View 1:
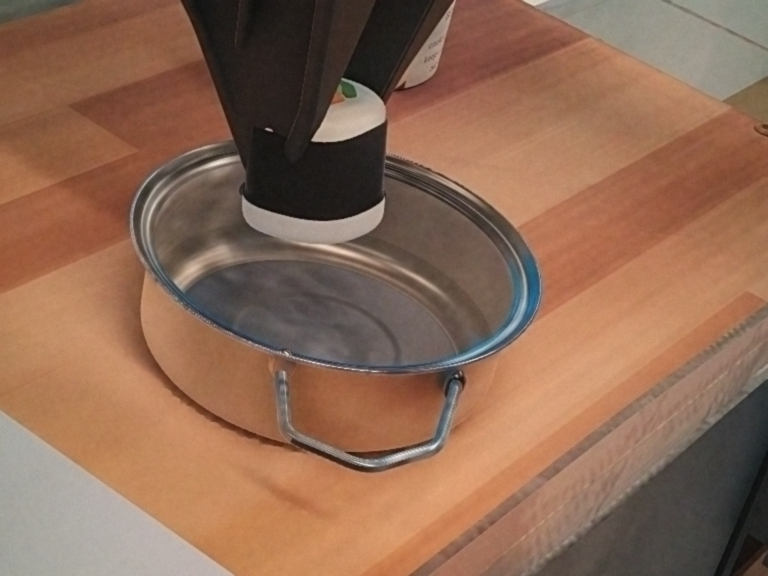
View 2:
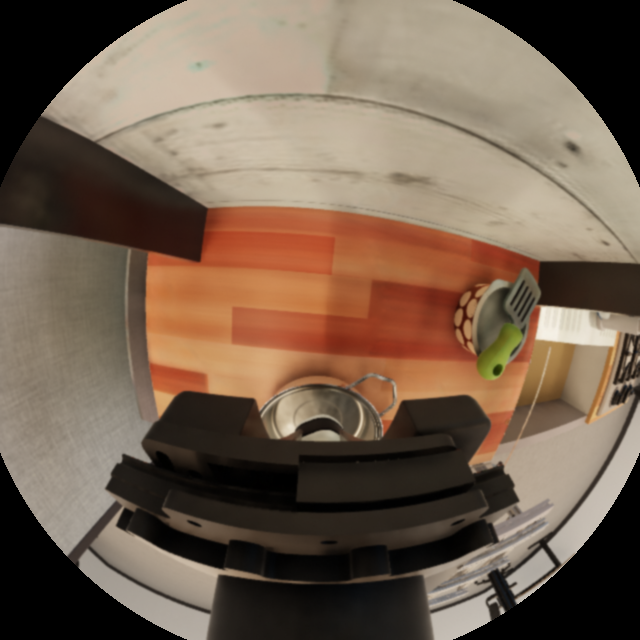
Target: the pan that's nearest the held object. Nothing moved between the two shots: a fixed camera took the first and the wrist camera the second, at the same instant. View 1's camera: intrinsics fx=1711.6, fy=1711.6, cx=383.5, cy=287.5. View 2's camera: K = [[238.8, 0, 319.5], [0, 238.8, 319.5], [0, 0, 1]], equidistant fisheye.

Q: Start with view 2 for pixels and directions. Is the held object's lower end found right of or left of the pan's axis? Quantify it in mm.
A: 0.9 mm right
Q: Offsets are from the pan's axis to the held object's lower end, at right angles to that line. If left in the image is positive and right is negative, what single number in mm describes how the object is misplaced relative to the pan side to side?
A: -0.9 mm
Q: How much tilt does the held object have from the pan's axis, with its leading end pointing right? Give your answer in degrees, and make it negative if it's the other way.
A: -0.8
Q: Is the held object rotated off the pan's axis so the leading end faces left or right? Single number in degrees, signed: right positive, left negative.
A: -0.8
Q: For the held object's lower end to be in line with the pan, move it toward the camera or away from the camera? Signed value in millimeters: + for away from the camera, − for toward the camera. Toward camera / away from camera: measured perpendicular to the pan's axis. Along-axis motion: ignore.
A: +8.8
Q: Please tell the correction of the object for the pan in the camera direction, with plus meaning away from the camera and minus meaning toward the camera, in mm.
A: +8.8 mm
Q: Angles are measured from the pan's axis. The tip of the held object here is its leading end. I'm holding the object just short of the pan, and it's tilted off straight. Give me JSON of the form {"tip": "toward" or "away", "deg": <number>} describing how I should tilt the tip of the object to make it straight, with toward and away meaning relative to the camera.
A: {"tip": "toward", "deg": 10.2}
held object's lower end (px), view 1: [313, 215]
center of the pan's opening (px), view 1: [339, 243]
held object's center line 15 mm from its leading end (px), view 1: [316, 157]
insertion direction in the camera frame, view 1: [-0.20, 0.81, 0.54]
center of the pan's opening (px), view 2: [318, 441]
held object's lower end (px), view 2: [319, 434]
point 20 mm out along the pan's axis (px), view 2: [318, 459]
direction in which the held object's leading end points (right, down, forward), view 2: [-0.02, 0.01, 1.00]
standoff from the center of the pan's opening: 3.0 mm
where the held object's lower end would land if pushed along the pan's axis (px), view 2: [319, 432]
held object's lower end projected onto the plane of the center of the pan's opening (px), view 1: [311, 226]
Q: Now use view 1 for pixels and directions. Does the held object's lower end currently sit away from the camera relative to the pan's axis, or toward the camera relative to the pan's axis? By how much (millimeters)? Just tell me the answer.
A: 4.8 mm away
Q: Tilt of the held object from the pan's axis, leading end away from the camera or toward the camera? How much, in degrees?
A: 5.5° toward
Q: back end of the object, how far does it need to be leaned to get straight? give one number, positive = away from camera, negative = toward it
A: -5.5°
